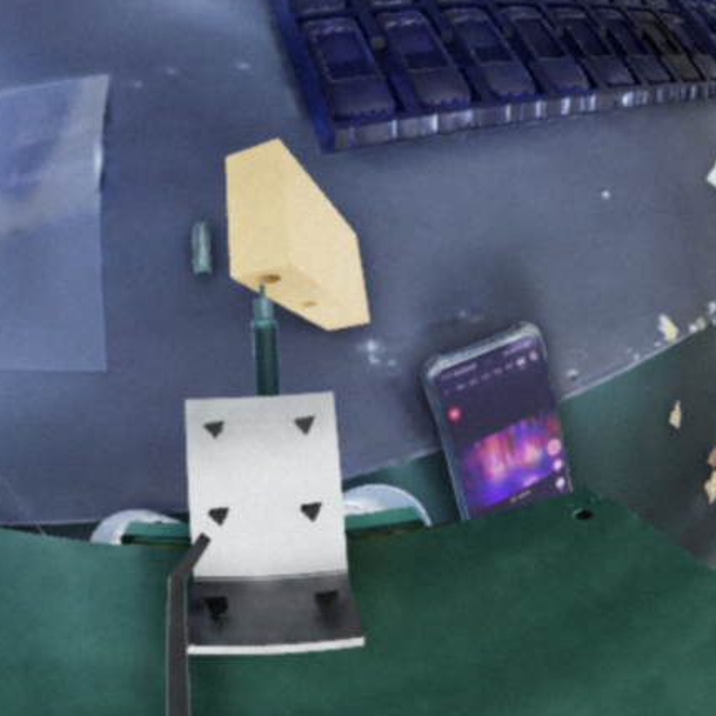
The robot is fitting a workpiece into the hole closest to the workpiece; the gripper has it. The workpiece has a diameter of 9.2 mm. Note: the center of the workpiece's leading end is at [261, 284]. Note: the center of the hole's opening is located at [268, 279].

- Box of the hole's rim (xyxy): [255, 274, 281, 283]
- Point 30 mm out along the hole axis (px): [274, 354]
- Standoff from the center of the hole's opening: 3 mm
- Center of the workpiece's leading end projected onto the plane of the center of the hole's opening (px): [261, 277]

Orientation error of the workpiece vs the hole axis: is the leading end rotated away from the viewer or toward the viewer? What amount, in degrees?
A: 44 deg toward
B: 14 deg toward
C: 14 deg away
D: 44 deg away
B

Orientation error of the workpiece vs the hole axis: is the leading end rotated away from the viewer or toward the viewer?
Toward

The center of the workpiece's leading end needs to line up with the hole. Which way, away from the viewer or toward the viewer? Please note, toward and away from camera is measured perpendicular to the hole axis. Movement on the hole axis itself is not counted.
Away

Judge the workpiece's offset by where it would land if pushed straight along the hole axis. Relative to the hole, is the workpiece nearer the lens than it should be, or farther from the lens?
Nearer

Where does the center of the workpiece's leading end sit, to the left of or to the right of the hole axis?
Left
